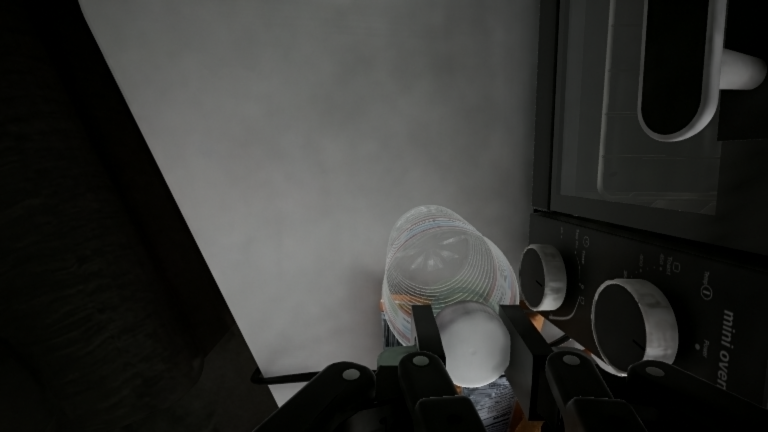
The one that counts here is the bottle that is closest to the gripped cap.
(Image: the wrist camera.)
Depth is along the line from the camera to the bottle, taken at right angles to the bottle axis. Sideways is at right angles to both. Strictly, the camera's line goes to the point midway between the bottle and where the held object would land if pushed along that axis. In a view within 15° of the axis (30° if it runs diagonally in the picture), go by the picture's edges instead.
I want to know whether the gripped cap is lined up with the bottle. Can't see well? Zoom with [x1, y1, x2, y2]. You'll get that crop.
[390, 280, 520, 410]
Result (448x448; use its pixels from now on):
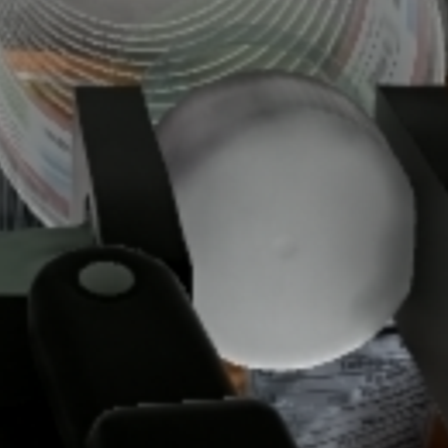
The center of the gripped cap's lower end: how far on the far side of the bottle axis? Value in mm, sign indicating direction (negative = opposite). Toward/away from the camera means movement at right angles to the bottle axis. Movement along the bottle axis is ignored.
-0.1
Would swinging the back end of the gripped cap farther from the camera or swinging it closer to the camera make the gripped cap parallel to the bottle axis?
Closer
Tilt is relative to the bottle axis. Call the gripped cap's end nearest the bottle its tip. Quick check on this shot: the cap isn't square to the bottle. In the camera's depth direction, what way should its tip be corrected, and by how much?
Away from the camera, 4°
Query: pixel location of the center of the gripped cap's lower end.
(263, 196)
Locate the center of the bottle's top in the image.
(245, 150)
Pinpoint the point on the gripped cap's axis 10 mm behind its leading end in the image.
(283, 242)
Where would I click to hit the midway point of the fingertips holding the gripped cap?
(253, 164)
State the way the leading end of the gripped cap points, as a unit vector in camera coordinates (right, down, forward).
[-0.02, -0.18, 0.98]
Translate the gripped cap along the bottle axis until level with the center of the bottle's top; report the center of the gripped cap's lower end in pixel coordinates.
(244, 150)
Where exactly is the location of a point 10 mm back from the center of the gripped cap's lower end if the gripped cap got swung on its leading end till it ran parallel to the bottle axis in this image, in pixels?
(279, 236)
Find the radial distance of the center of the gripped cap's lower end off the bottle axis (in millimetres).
0.1
